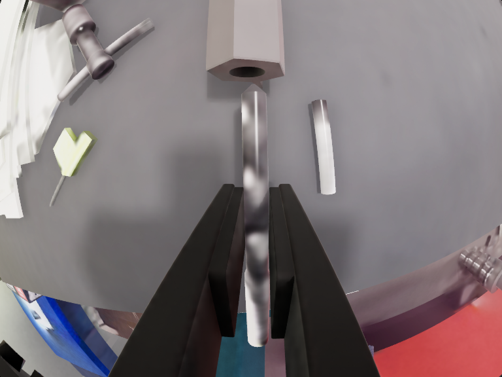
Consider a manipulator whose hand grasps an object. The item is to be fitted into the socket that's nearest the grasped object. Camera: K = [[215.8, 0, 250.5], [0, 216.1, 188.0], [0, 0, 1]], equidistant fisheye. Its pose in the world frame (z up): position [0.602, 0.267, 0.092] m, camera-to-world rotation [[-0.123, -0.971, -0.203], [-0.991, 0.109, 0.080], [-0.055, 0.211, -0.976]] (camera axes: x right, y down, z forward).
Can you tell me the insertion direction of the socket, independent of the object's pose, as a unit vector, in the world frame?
[0.99, -0.12, 0.00]
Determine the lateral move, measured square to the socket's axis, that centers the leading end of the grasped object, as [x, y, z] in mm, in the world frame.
[0.2, 1.9, 1.6]
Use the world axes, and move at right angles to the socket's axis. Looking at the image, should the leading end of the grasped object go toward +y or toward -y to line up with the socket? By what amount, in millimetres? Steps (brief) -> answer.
Move to the right ≈ -2.0 mm, along [-0.12, -0.99, -0.06]
Move further from the camera ≈ -1.5 mm, along [0.01, 0.06, -1.00]
y: -2.0 × -0.99 + -1.5 × 0.06 = 1.9 mm
Answer: 1.9 mm +y
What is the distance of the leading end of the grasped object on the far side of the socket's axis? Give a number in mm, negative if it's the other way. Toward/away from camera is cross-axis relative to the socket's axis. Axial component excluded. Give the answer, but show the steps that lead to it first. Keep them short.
Leading end at [253, 84], socket at [247, 72]
Gap along the axis ≈ 3.7 mm
Pushed straight in, it lands at [253, 73]
Its miss has a component of 1.4 px further from the camera
Scale that way ≈ 0.94 px/mm
Offset = 1.4 / 0.94 = 1.5 mm
Answer: 1.5
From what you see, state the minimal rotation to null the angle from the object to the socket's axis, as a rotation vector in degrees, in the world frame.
[0, 0, -1]
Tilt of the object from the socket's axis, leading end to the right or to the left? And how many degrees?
1° left
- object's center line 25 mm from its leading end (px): [255, 160]
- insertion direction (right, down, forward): [-0.01, -0.98, -0.21]
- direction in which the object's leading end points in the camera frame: [-0.02, -0.98, -0.21]
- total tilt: 1°
